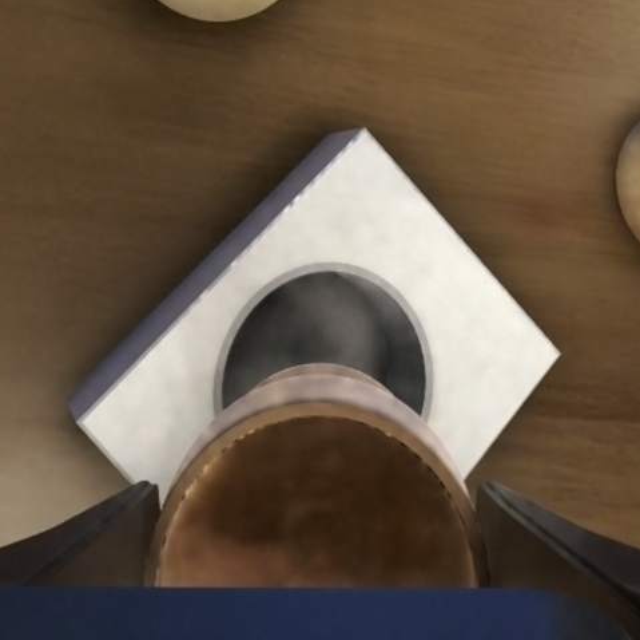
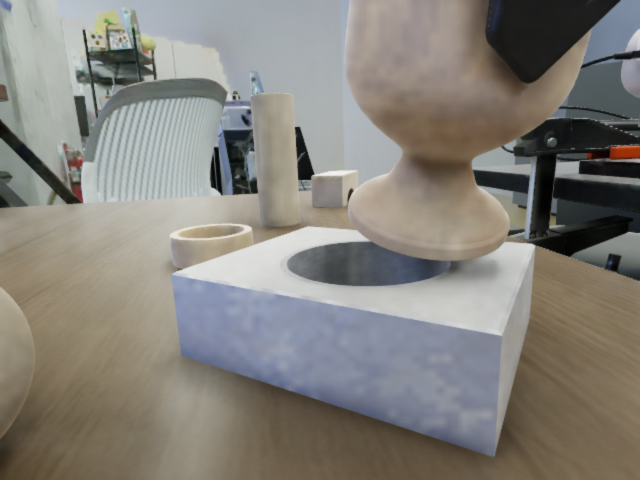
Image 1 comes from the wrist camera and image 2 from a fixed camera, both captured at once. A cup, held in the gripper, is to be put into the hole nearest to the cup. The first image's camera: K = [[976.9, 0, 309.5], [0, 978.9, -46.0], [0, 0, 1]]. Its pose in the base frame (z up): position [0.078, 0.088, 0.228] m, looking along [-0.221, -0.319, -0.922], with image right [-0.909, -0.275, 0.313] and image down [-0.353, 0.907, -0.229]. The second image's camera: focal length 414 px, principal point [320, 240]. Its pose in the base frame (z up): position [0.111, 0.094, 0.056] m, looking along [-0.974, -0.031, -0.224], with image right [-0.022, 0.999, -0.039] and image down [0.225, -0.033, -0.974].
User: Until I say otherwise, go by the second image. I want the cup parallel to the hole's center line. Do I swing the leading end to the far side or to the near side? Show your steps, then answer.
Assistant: If it were straight, the cup would be seen about 80° from end-on
It's seen about 63° from end-on
Its rear end leans 80 - 63 = 17° to the near side, so its leading end points to the far side
Final answer: near side

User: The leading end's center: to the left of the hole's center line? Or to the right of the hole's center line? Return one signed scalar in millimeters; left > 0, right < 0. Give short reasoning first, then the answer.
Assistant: Leading end at [424, 218], hole at [366, 259]
Gap along the axis ≈ 11.3 mm
Pushed straight in, it lands at [424, 259]
Its miss has a component of 57.5 px right
Scale that way ≈ 3.68 px/mm
Offset = 57.5 / 3.68 = 15.6 mm
Final answer: -15.6

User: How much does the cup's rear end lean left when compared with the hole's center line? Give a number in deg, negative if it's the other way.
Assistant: -7
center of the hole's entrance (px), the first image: [327, 384]
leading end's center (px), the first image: [319, 479]
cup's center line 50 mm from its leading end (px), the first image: [317, 571]
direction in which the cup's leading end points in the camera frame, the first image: [0.01, 0.26, 0.97]
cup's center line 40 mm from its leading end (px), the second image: [454, 56]
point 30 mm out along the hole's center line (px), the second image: [364, 149]
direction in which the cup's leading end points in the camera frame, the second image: [-0.03, 0.85, 0.52]
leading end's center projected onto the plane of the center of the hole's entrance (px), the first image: [300, 464]

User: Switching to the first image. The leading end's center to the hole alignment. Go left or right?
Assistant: right

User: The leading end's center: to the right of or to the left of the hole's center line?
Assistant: left
